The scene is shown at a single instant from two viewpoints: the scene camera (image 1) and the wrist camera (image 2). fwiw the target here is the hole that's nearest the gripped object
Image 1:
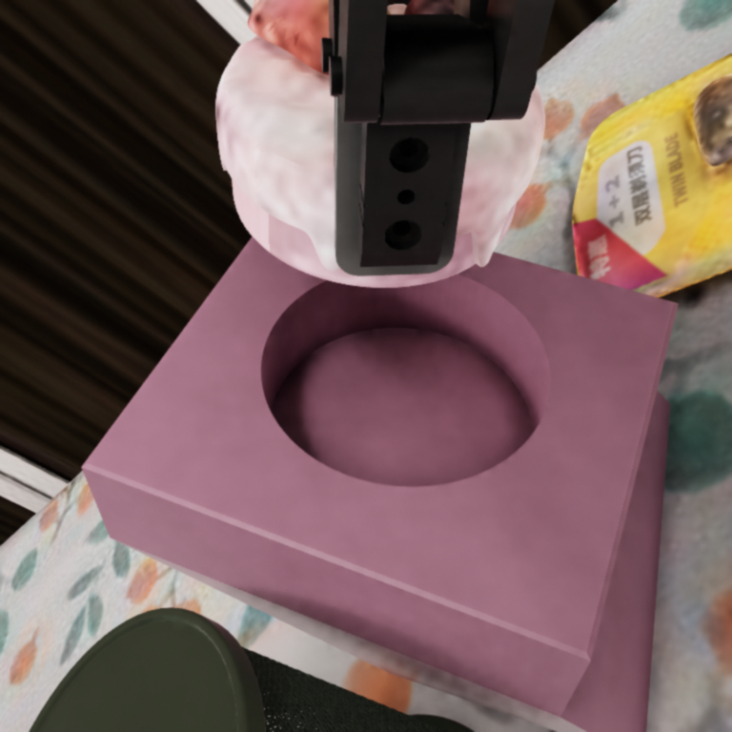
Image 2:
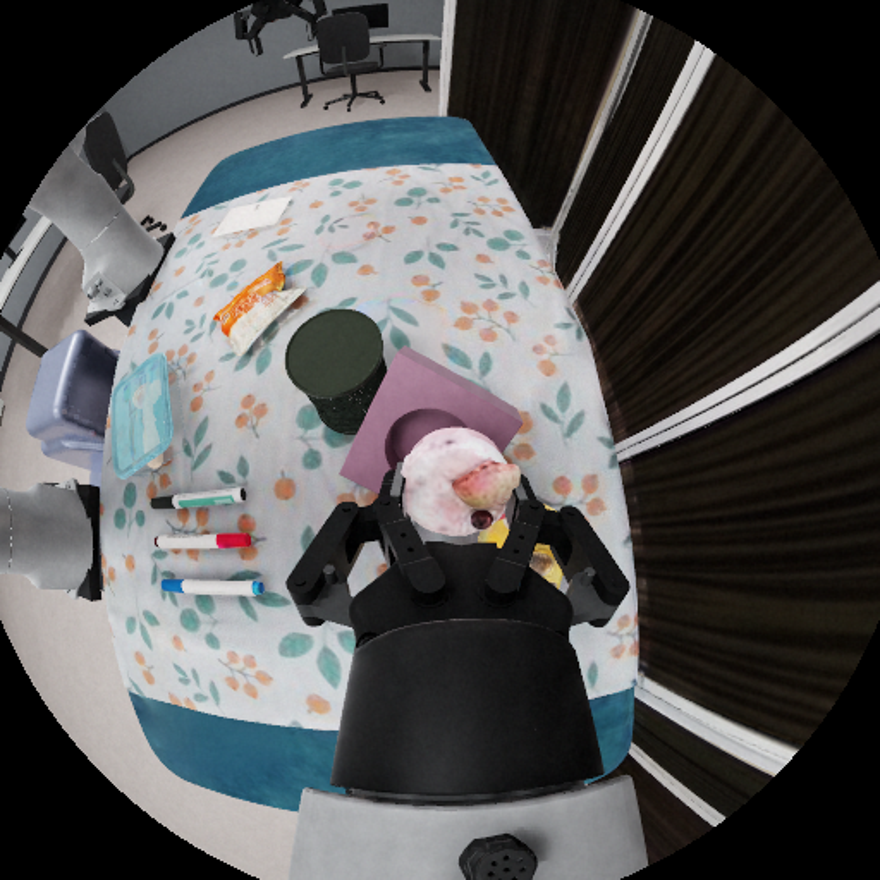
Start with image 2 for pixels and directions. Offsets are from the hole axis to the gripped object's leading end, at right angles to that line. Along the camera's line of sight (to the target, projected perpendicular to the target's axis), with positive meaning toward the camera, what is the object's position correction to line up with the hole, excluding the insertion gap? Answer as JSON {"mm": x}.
{"mm": -8.0}
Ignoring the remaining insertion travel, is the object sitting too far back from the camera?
No.
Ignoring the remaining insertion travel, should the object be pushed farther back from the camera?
Yes.
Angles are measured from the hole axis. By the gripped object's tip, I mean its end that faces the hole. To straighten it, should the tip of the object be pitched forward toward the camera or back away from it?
The tip should be pitched back away from the camera.
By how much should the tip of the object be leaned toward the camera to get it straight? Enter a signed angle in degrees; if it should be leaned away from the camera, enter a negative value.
-2°
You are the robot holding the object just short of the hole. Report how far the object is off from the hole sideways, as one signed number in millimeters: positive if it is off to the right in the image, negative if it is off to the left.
+19.2 mm
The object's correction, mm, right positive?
-19.2 mm
